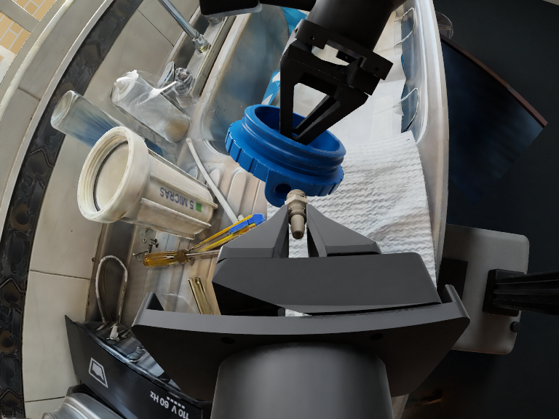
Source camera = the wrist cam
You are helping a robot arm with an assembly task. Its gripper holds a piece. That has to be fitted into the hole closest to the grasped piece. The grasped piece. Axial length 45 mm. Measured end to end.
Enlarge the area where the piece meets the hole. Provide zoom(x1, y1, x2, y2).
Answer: zoom(240, 110, 370, 240)
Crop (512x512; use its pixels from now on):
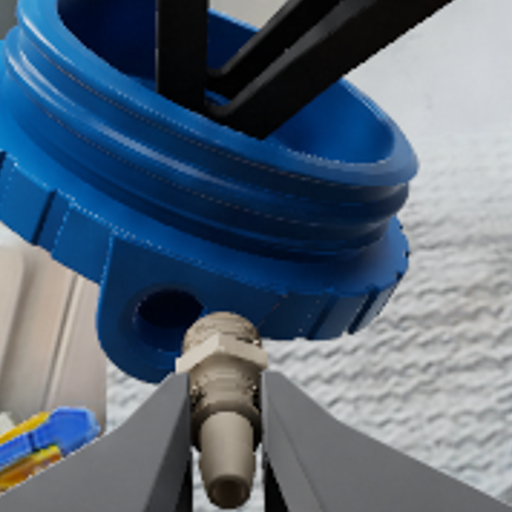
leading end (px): (222, 347)
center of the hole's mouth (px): (171, 326)
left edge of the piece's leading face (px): (182, 348)
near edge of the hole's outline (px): (168, 286)
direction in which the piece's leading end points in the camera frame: [0.03, -0.47, 0.88]
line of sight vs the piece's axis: 26°
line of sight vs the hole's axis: 32°
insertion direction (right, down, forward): [0.00, -0.58, 0.81]
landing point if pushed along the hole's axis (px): (217, 293)
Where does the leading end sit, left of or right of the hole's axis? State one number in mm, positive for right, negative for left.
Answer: +9
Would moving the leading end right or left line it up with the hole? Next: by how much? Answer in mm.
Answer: left, 9 mm
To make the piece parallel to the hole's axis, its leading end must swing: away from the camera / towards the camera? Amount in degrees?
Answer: towards, 8°
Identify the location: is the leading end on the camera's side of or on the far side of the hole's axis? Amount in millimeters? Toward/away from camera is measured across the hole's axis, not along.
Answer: camera's side, 7 mm
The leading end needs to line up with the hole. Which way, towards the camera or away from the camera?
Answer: away
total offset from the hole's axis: 11 mm
